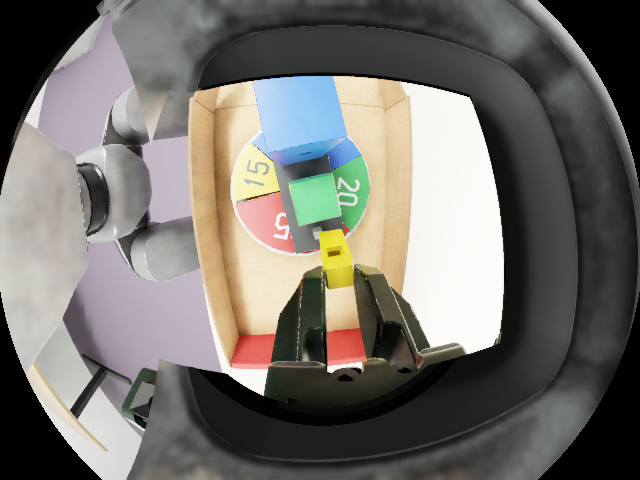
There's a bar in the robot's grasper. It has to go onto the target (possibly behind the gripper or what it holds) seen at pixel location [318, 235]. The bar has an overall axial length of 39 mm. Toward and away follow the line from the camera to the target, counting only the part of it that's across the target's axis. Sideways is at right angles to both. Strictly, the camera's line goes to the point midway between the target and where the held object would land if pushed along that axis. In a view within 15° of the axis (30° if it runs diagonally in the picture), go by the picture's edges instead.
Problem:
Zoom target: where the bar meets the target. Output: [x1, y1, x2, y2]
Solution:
[280, 200, 380, 300]
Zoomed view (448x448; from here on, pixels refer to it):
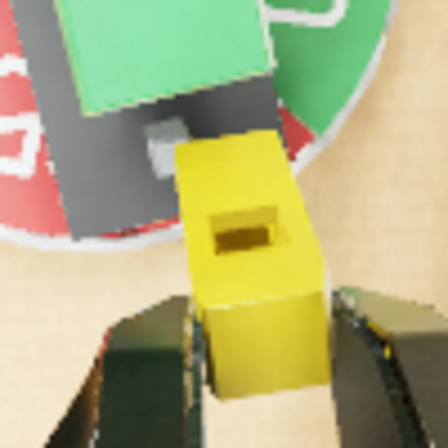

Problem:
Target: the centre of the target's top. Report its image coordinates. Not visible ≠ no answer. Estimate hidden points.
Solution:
[174, 157]

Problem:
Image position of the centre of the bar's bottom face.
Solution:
[231, 183]

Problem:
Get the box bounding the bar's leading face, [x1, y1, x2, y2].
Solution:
[172, 128, 286, 235]

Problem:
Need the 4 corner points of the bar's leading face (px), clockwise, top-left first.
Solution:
[172, 144], [276, 128], [286, 219], [187, 235]

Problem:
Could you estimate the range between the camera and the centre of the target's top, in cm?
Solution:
15.7 cm

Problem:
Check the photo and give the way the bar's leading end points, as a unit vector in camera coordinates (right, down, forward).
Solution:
[-0.06, -0.43, 0.90]

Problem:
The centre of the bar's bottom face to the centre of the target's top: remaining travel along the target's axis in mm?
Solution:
Unclear at this size: probably 11 to 28 mm. A closer look would help.

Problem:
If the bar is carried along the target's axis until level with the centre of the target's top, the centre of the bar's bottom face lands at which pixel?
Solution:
[207, 143]

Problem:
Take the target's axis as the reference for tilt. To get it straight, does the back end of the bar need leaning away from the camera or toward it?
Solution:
Toward the camera

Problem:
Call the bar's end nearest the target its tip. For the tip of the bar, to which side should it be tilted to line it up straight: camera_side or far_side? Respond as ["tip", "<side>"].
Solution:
["tip", "far_side"]

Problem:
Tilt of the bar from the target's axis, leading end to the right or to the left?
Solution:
right

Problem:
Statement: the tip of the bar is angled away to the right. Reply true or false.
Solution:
true

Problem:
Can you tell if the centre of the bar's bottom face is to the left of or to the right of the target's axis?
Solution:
right

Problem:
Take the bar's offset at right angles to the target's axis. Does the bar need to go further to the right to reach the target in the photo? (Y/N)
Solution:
N

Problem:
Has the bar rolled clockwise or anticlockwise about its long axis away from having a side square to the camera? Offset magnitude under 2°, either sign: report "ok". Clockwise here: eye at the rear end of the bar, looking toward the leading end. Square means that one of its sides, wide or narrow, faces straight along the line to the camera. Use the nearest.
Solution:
clockwise
